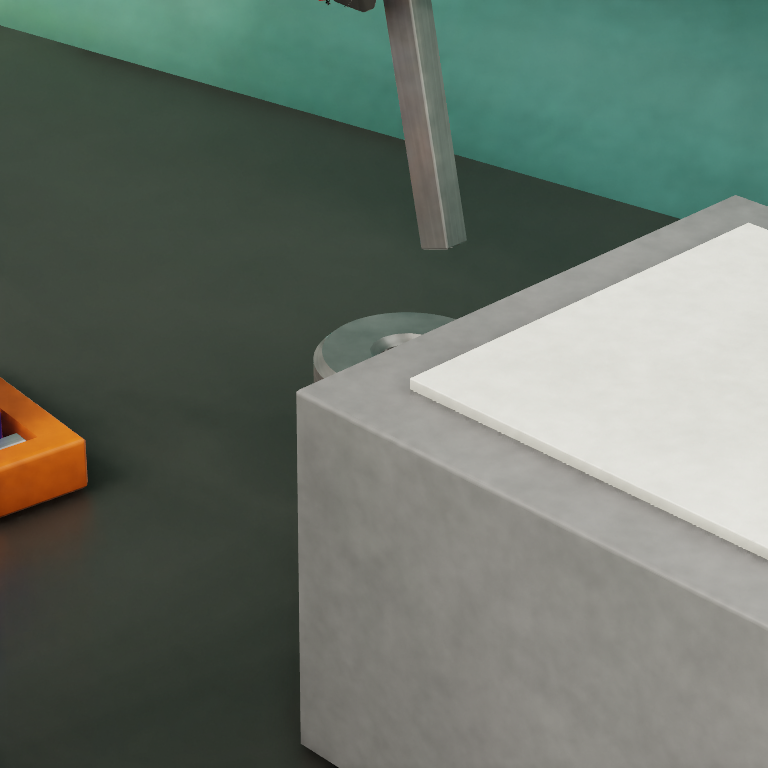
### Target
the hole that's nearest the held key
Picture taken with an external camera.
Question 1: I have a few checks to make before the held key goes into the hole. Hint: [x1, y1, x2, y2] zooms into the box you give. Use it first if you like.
[290, 80, 640, 430]
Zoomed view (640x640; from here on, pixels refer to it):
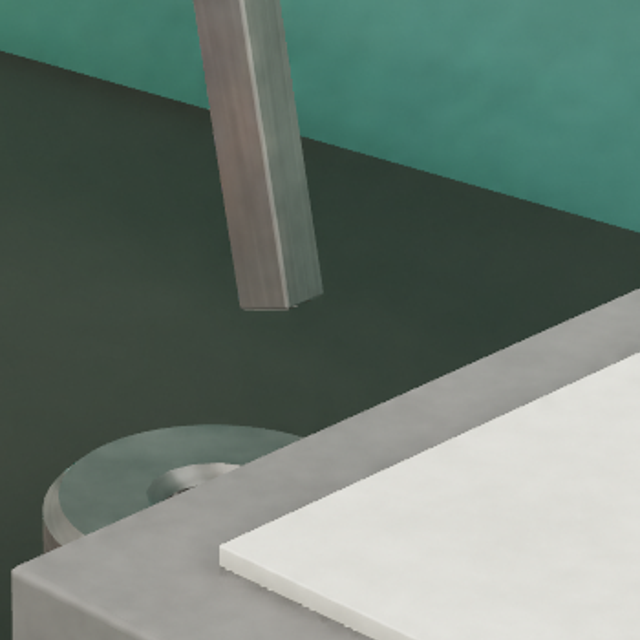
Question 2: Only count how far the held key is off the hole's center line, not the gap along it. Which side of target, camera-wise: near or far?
Far.
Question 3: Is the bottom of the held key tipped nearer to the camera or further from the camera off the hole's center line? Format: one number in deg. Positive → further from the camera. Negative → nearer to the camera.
-13
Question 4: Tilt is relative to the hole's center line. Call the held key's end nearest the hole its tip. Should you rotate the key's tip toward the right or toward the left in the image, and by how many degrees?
Toward the left, 9°
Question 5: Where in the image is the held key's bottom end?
(282,303)
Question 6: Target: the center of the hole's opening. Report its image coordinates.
(216,494)
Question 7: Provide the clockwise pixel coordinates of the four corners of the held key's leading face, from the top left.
(237,311), (275,295), (326,295), (288,311)
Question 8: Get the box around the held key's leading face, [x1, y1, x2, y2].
[237, 295, 326, 311]
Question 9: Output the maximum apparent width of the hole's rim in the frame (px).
129
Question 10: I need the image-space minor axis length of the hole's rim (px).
59
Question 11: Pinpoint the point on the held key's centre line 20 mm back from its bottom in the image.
(258,145)
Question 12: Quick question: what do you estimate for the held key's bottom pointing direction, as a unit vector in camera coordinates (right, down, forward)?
[0.15, 0.96, 0.25]
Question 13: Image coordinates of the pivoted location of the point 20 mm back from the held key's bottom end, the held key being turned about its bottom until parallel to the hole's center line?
(285,154)
